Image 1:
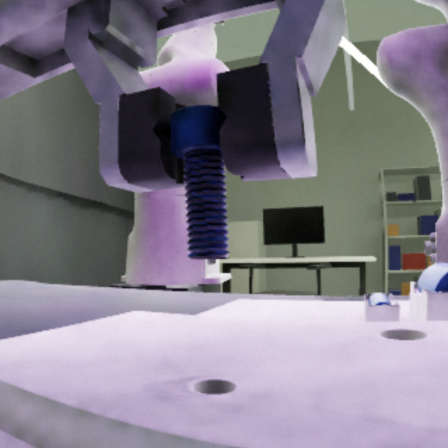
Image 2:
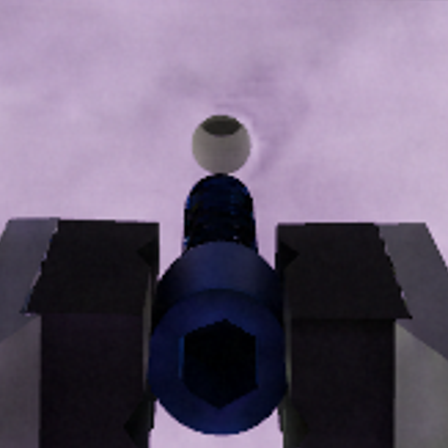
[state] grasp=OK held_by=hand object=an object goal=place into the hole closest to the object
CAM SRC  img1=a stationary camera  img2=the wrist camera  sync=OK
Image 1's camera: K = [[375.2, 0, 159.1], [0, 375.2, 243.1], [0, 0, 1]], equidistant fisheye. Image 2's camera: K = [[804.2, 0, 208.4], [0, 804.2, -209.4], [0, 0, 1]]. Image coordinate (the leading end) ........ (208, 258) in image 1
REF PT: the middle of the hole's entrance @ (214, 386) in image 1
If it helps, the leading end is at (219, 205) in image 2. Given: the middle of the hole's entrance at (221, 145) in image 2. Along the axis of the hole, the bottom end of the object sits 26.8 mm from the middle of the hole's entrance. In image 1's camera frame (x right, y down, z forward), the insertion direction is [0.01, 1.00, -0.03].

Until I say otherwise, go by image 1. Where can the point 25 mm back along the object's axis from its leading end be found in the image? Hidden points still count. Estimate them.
(204, 130)
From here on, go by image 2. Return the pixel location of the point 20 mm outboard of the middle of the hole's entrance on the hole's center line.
(222, 213)
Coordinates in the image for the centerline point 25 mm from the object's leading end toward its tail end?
(217, 345)
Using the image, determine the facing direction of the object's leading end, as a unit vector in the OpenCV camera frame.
[0.02, 0.02, 1.00]
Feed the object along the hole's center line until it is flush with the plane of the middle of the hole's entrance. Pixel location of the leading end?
(218, 116)
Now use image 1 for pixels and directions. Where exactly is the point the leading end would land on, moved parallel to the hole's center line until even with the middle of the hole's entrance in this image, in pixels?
(208, 393)
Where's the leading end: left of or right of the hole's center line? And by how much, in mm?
left, 1 mm
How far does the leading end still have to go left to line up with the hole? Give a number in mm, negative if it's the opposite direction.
-1
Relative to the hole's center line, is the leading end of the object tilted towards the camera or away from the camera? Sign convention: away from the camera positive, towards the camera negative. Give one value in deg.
1
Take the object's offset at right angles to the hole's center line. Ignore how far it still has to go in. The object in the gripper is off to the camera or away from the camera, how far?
To the camera, 4 mm.
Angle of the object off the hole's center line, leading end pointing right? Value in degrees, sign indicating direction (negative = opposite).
0
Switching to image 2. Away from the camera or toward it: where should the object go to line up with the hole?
Away from it
